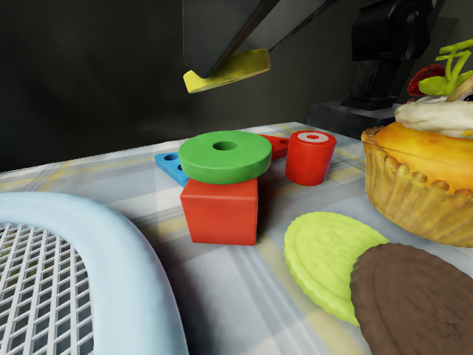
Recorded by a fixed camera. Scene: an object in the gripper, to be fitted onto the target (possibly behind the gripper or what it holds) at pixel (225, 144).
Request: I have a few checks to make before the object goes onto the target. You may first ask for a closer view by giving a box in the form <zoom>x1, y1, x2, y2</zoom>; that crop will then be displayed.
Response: <zoom>140, 40, 300, 200</zoom>
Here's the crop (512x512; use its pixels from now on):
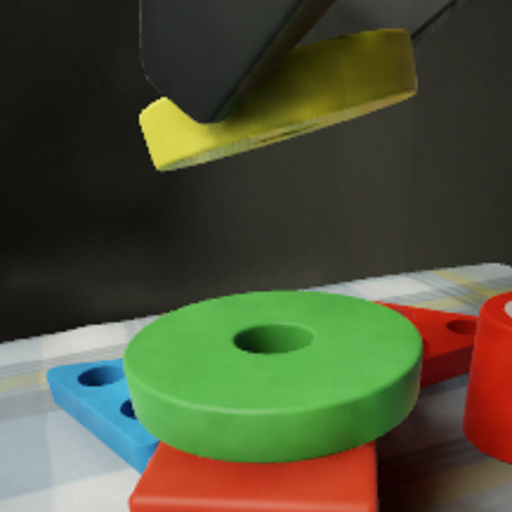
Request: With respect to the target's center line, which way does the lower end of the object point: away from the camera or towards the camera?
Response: towards
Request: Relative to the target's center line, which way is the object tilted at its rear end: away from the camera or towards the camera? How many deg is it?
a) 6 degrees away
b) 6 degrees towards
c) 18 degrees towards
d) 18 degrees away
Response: a
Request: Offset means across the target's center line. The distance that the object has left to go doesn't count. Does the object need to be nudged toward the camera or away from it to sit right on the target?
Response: Toward it
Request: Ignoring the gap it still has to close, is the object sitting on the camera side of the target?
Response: No
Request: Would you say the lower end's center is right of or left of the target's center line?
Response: right
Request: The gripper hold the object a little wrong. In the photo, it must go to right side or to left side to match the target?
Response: Left side
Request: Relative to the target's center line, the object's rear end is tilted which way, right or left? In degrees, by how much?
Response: left, 13 degrees
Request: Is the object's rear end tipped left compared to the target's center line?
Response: yes
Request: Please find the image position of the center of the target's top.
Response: [273, 336]
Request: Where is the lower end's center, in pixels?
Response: [285, 134]
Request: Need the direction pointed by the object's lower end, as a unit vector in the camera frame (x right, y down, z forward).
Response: [0.25, 0.85, 0.45]
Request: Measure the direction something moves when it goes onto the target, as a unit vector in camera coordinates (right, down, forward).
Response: [0.03, 0.83, 0.55]
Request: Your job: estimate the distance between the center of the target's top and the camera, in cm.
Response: 8.2 cm
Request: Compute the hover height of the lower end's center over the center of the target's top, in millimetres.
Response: 24.3 mm
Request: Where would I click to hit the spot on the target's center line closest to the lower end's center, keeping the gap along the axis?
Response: [261, 151]
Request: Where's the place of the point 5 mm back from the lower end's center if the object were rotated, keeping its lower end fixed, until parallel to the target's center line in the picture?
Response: [283, 98]
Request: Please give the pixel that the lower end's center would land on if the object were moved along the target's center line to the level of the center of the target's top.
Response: [291, 281]
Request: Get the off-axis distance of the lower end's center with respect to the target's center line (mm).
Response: 26.8 mm
